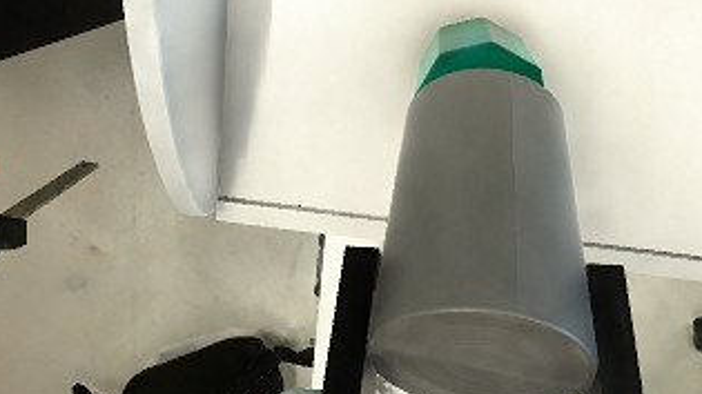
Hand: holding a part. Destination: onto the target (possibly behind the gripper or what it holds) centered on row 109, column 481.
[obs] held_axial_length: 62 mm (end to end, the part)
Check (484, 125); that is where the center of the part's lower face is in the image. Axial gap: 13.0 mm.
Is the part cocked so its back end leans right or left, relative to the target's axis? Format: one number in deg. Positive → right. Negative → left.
-9
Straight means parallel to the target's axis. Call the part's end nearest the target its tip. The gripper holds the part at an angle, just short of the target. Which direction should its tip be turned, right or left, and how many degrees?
Left, 9 degrees
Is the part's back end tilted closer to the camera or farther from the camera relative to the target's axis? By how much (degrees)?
farther, 24°
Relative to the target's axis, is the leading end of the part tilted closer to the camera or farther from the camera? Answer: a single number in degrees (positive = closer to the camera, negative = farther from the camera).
24
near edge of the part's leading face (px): (466, 66)
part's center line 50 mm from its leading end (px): (480, 306)
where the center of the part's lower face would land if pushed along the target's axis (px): (481, 109)
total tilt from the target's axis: 26°
